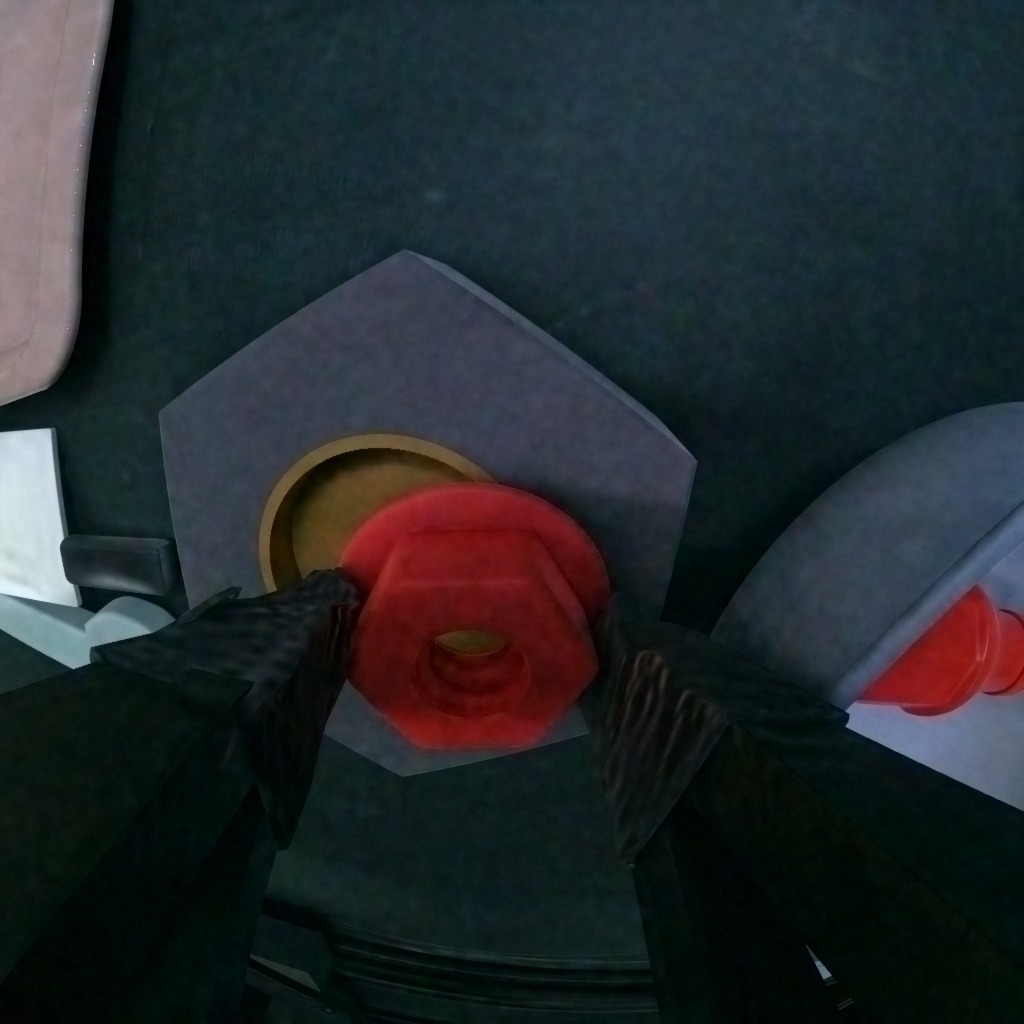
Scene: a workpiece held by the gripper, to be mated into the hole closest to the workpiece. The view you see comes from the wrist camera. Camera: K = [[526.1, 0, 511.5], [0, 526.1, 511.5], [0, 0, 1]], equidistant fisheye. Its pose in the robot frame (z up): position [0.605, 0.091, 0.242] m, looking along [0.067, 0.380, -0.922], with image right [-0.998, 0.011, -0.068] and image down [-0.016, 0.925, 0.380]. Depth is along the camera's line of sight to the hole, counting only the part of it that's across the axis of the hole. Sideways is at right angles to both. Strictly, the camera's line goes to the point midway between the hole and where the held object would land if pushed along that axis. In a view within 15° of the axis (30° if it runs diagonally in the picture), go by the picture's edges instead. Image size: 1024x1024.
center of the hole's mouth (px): (392, 582)
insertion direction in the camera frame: [0.07, -0.38, 0.92]
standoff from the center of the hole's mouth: 5.5 mm
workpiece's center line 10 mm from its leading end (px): (470, 661)

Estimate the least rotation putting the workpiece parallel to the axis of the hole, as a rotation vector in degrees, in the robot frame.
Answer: [3, 7, 0]

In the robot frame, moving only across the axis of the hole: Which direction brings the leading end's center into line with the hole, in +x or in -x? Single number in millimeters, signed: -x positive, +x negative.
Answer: -11.8
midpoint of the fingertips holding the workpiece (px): (474, 607)
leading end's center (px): (471, 608)
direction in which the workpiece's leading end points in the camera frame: [-0.05, -0.42, 0.91]

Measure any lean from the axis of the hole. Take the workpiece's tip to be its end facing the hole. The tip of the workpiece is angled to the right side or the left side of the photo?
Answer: It is angled to the left side.

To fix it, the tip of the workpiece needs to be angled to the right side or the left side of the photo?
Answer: It needs to be angled to the right side.
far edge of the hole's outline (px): (361, 675)

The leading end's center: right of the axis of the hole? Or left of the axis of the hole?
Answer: right
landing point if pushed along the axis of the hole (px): (477, 586)

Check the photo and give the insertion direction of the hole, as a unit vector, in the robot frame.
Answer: [0.00, 0.00, -1.00]

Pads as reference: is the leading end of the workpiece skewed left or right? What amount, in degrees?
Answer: right, 1°

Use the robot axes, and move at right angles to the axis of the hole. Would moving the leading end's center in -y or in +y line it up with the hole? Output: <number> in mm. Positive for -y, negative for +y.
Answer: 0.1

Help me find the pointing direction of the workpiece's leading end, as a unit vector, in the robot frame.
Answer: [0.12, -0.05, -0.99]
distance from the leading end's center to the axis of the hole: 11.8 mm
